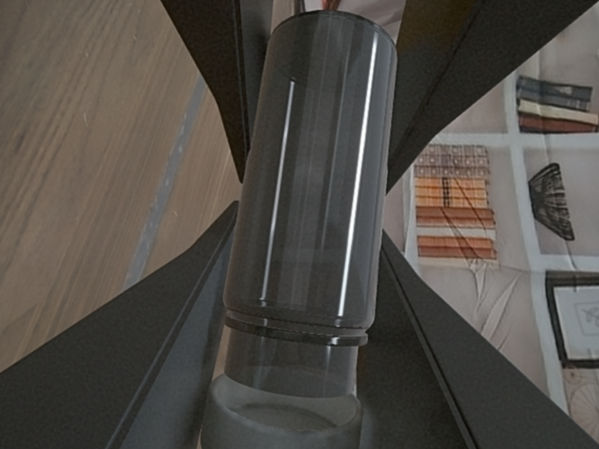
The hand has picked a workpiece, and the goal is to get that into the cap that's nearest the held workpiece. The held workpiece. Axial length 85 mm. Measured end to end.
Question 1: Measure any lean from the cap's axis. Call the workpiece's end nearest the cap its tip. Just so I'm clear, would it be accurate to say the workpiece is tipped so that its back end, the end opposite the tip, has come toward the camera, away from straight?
No
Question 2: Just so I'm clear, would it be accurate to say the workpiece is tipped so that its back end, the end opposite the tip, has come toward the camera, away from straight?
No
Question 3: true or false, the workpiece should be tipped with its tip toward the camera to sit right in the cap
false
